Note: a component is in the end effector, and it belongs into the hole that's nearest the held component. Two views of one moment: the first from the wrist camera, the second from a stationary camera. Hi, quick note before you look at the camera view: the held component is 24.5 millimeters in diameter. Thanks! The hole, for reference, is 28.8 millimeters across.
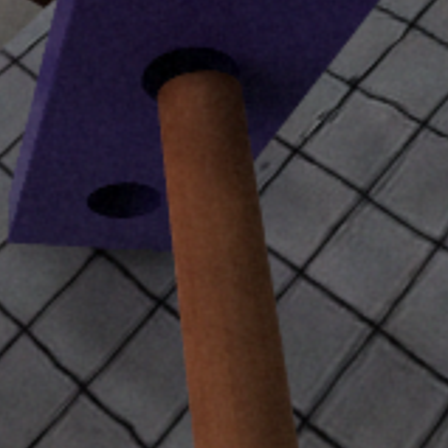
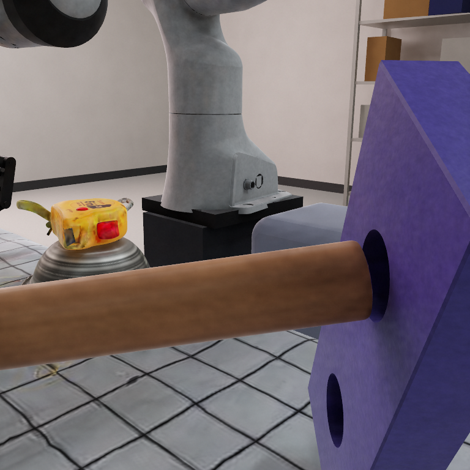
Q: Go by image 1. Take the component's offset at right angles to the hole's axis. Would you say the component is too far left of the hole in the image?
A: No
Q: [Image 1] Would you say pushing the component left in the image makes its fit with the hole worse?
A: No
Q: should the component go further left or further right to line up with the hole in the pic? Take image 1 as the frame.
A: further left
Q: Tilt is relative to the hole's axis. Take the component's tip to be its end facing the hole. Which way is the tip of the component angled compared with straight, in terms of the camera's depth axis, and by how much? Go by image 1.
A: Toward the camera, 8°
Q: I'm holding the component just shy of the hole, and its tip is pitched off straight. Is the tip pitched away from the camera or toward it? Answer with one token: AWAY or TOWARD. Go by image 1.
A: TOWARD
